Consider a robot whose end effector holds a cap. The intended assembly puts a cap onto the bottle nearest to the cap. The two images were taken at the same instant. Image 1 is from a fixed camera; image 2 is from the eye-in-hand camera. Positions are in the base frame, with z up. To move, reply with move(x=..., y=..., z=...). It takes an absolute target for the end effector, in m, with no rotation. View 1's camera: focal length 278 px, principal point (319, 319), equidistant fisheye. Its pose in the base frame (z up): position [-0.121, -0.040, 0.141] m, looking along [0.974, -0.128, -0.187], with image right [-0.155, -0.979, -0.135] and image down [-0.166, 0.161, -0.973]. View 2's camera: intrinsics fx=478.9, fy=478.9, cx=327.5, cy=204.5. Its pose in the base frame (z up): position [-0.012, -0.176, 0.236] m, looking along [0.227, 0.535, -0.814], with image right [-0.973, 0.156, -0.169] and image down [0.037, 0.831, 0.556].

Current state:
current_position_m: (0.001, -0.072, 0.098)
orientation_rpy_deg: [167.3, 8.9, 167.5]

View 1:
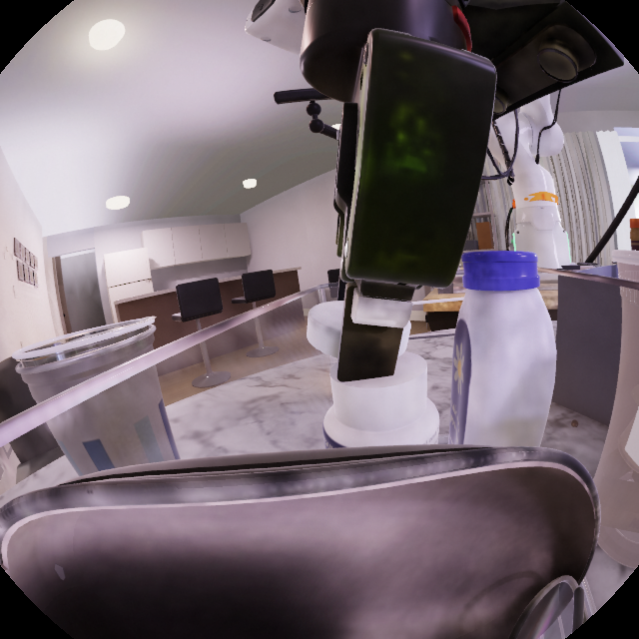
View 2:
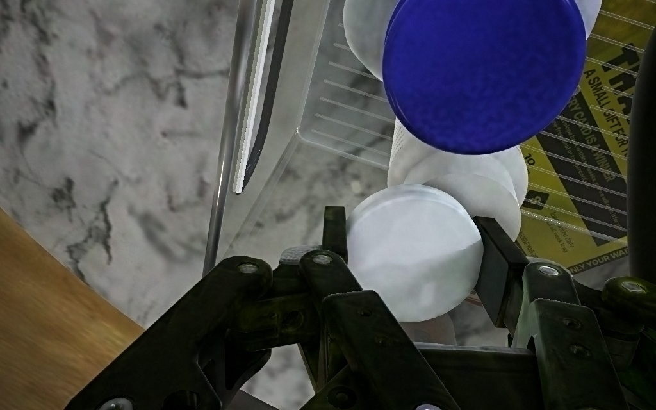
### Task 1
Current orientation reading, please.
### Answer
[167.3, 8.9, 167.5]
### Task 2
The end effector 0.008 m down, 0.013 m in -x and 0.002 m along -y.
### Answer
move(x=-0.012, y=-0.074, z=0.090)
